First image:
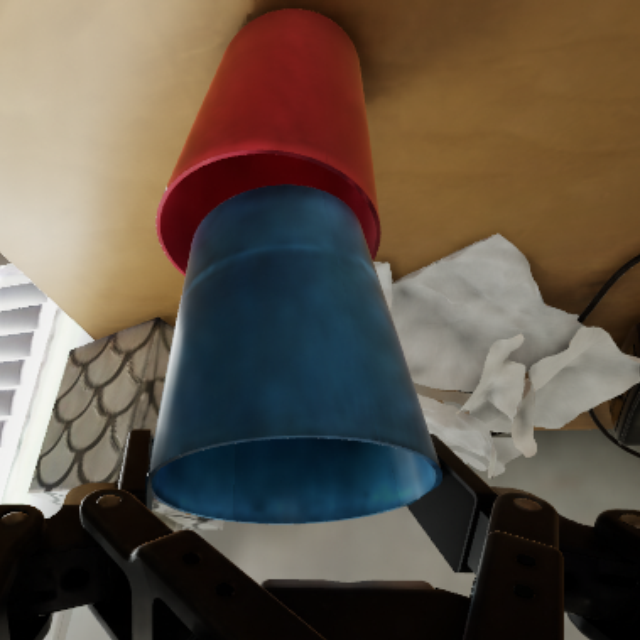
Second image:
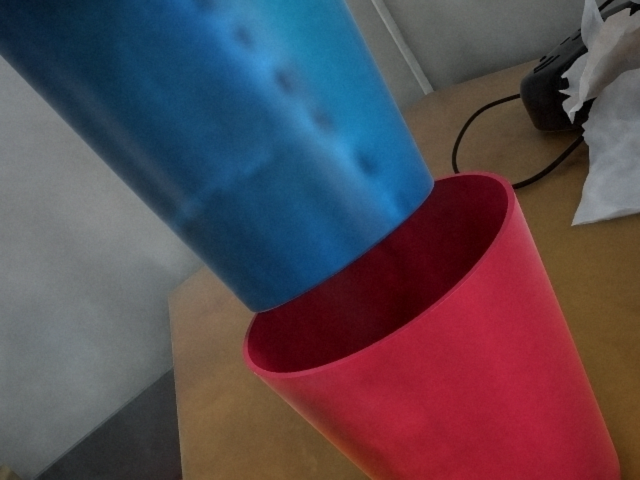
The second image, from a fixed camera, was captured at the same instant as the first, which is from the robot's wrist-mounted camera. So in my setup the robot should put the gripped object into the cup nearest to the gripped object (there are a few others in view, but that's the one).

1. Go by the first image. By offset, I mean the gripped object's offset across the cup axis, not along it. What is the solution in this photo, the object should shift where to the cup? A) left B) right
A

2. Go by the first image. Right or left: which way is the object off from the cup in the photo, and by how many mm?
Right, 4.0 mm

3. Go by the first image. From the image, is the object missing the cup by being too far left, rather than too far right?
No

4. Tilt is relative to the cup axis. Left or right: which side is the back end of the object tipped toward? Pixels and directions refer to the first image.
Right

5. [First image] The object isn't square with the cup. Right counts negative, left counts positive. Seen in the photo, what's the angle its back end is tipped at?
-8°

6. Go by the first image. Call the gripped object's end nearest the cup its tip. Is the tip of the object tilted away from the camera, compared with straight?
Yes

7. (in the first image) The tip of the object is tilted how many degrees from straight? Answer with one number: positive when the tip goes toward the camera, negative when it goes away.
-2°

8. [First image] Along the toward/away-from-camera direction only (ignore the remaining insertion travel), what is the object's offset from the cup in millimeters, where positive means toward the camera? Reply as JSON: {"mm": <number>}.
{"mm": 3.7}
